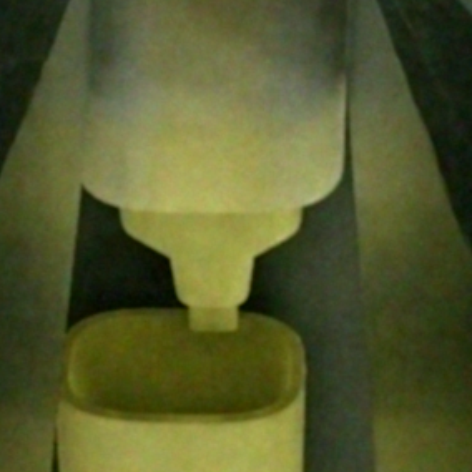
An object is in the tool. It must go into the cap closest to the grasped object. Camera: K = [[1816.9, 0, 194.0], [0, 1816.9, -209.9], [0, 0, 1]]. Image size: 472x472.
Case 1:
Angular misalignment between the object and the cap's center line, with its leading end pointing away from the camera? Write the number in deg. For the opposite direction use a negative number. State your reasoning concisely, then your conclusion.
If it were straight, the object would be seen about 49° from end-on
It's seen about 41° from end-on
Its rear end leans 49 - 41 = 8° closer to the camera, so its leading end points farther from the camera
Final answer: 8
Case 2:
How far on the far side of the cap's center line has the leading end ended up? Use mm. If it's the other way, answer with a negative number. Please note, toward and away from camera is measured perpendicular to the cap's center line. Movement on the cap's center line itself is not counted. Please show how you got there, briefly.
Leading end at (213, 326), cap at (180, 363)
Gap along the axis ≈ 2.3 mm
Pushed straight in, it lands at (213, 345)
Its miss has a component of 17.4 px farther from the camera
Scale that way ≈ 7.25 px/mm
Offset = 17.4 / 7.25 = 2.4 mm
Final answer: 2.4
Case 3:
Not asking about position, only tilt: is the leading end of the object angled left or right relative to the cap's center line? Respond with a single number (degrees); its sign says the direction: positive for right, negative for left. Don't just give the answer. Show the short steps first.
Leading end at (213, 326)
30 mm back along its center line: (209, 90)
If it were straight, that would be at (211, 60)
The difference has a component of 3.2 px left
At about 11.35 px/mm, that's 3.2 / 11.35 = 0.3 mm
Its rear end leans asin(0.3 / 30) = 1° that way, so its leading end points right
Final answer: 1
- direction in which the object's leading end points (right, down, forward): [0.02, 0.84, 0.54]
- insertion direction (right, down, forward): [0.01, 0.91, 0.41]
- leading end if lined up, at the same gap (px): (179, 344)
